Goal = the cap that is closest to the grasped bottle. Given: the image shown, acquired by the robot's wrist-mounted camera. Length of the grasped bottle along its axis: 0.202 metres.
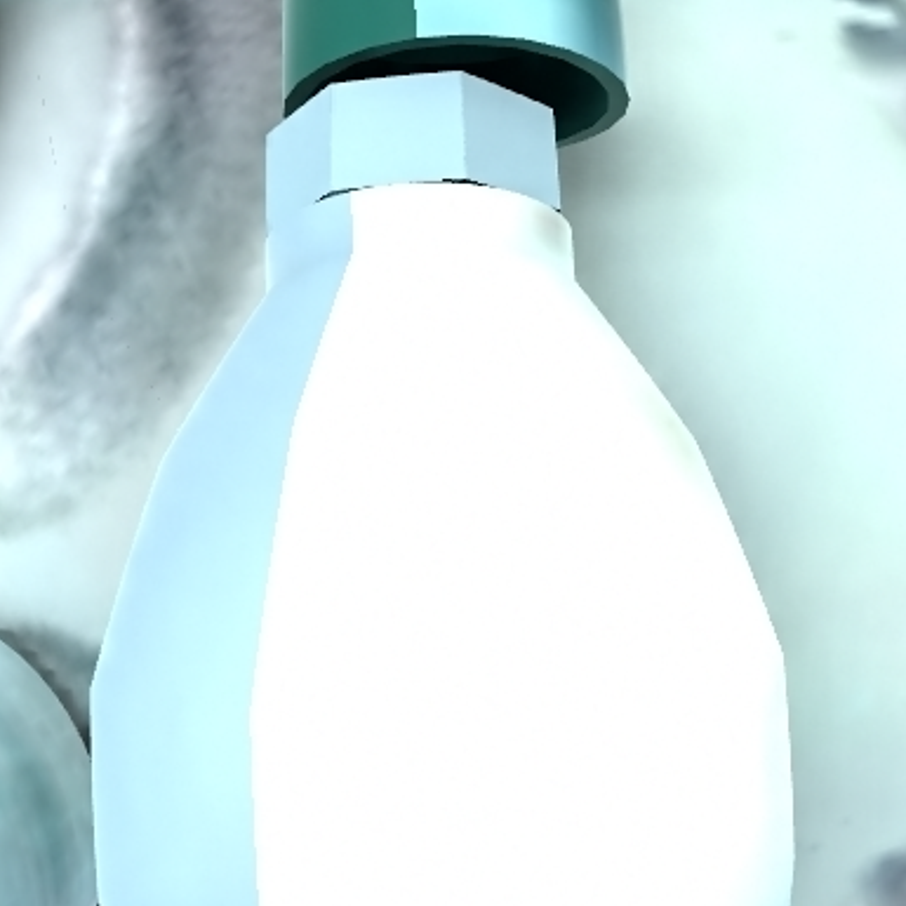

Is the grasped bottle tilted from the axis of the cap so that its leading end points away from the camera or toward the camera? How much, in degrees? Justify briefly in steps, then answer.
If it were straight, the grasped bottle would be seen about 69° from end-on
It's seen about 62° from end-on
Its rear end leans 69 - 62 = 7° toward the camera, so its leading end points away from the camera
Answer: Away, 7 degrees
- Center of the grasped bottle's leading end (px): (414, 141)
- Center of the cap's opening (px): (456, 108)
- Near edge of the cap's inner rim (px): (458, 43)
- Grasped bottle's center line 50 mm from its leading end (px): (434, 627)
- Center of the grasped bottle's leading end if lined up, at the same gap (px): (458, 140)
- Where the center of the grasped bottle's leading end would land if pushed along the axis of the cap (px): (413, 109)
